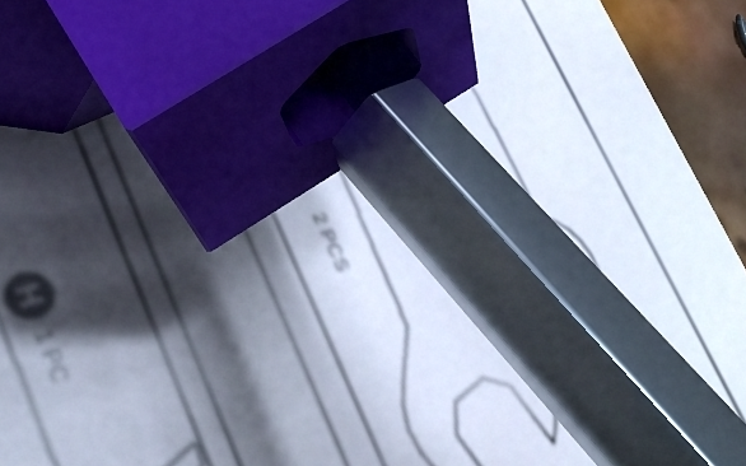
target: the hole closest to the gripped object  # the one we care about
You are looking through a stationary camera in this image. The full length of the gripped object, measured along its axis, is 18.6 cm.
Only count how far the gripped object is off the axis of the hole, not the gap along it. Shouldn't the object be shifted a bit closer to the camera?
Yes
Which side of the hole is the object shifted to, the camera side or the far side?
The far side, 6.8 mm.
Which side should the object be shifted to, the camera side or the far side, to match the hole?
The camera side, 6.8 mm.
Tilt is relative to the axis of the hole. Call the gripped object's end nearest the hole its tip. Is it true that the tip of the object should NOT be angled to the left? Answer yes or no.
yes
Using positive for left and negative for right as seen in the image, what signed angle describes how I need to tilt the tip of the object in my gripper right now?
-5.3°
